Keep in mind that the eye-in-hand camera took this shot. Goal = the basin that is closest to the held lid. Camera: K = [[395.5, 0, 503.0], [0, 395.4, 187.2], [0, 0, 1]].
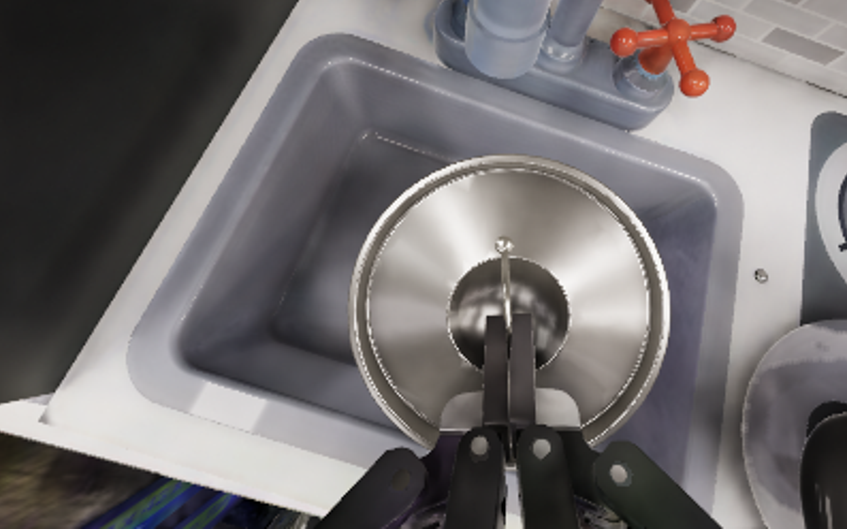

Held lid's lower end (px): (508,307)
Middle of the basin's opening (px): (484,260)
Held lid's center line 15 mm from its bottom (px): (508,322)
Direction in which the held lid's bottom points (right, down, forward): [0.01, -0.05, 1.00]
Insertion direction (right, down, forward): [-0.14, 0.29, 0.95]
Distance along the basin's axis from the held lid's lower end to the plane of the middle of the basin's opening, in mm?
Unclear when looking along the axis: probably 26 to 46 mm. A side view would settle it.
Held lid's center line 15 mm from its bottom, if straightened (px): (514,307)
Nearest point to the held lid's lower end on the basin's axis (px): (491,251)
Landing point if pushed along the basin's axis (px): (498,308)
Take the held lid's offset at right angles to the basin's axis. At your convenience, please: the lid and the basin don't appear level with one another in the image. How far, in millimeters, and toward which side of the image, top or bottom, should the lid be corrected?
Toward the top, 22.0 mm
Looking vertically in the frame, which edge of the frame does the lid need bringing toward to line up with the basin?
The top edge
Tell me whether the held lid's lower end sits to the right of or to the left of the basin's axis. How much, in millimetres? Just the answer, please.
6.7 mm right
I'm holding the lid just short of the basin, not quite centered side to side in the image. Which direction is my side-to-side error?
Rightward.
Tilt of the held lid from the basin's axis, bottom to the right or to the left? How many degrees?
8 degrees right
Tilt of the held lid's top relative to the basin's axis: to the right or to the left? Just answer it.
Left
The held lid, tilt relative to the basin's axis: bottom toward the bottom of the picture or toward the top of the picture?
Up
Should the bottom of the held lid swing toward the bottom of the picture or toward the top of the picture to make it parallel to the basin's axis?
Down
